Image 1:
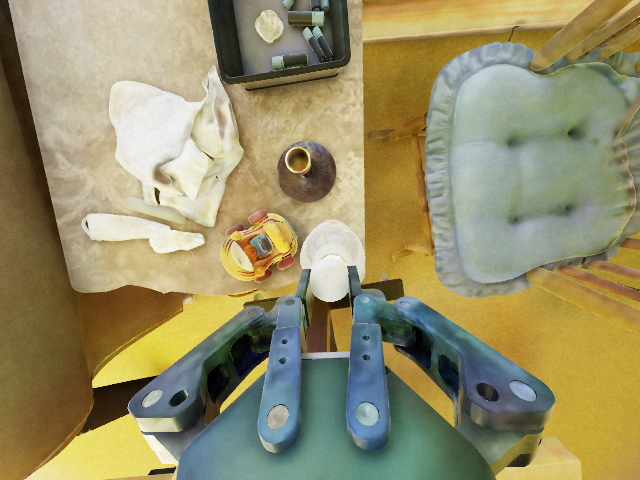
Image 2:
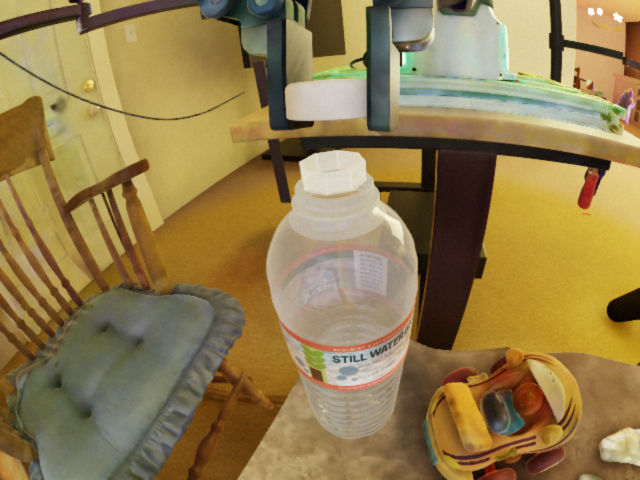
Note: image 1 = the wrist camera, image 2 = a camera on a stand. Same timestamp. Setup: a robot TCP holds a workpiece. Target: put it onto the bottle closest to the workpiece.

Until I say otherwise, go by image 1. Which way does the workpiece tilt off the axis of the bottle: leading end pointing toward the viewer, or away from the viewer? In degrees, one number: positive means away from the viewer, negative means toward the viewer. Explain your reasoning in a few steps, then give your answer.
Leading end at [330, 277]
10 mm back along its center line: [329, 283]
If it were straight, that would be at [329, 282]
The difference has a component of 1.3 px away from the viewer
At about 1.45 px/mm, that's 1.3 / 1.45 = 0.9 mm
Its tail end leans asin(0.9 / 10) = 5° that way, so its leading end points toward the viewer
Answer: -5
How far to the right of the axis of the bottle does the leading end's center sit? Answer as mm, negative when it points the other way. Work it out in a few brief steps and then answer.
Leading end at [330, 277], bottle at [332, 270]
Gap along the axis ≈ 16.2 mm
Pushed straight on, it lands at [330, 270]
Its miss has a component of 2.2 px to the left
Scale that way ≈ 1.29 px/mm
Offset = 2.2 / 1.29 = 1.7 mm
Answer: -1.7
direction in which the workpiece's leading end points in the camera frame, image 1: [0.05, -0.23, 0.97]
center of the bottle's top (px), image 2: [331, 161]
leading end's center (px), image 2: [331, 114]
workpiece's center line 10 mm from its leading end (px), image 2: [329, 83]
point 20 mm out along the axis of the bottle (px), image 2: [324, 103]
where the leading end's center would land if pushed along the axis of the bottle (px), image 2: [336, 161]
